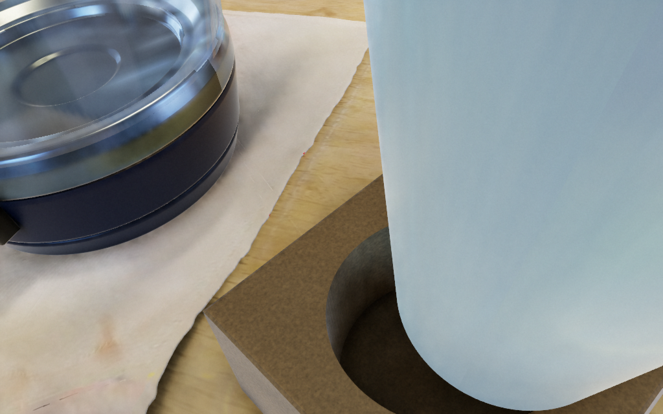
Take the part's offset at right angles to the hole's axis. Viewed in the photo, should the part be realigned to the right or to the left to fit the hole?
Left

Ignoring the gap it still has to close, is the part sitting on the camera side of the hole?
Yes

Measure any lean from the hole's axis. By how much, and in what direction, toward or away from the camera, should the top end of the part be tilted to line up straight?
6.9° away from the camera

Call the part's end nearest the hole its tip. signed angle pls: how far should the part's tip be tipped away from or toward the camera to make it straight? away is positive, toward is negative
-6.9°

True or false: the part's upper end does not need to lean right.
true

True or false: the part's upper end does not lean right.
false
